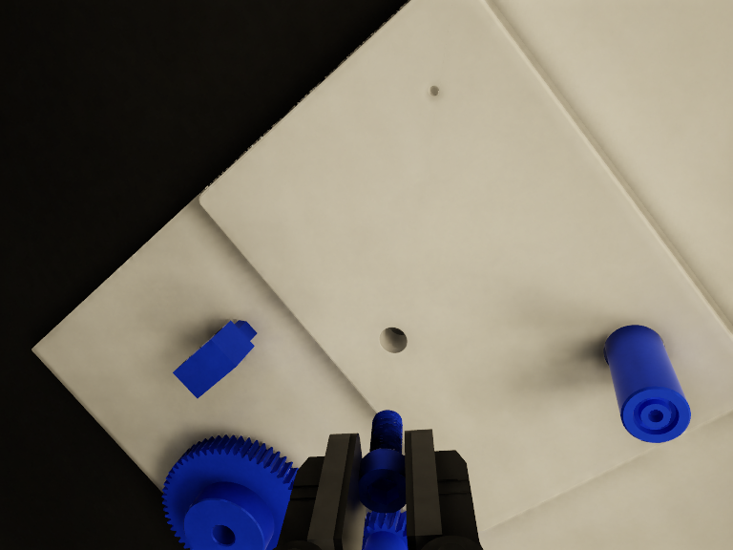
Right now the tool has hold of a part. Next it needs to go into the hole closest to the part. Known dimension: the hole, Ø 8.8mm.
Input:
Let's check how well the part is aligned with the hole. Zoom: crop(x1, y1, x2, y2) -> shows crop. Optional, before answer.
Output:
crop(220, 260, 470, 510)
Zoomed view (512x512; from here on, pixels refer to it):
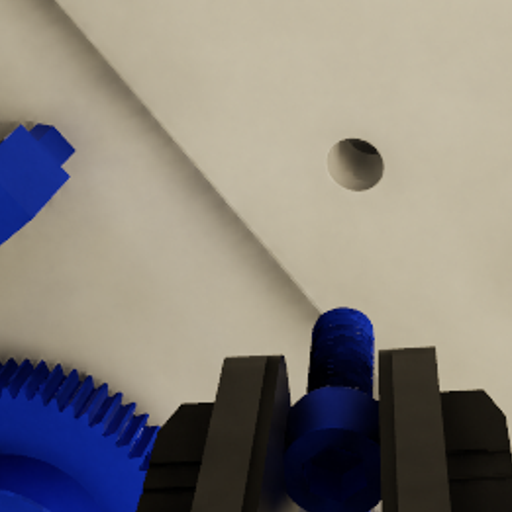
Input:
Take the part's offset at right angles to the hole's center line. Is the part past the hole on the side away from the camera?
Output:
Yes
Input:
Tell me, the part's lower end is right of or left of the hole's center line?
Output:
Right
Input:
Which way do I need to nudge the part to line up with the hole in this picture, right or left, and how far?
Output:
Left, 7.8 mm
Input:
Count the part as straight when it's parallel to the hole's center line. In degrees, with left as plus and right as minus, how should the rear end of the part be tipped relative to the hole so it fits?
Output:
+10°
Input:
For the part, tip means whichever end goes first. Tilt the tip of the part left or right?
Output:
Right
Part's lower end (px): [343, 333]
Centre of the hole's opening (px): [354, 165]
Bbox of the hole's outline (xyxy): [326, 139, 382, 191]
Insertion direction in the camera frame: [0.23, -0.34, 0.91]
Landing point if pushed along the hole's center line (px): [392, 203]
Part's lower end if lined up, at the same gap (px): [297, 288]
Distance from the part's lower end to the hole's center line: 0.0085 m
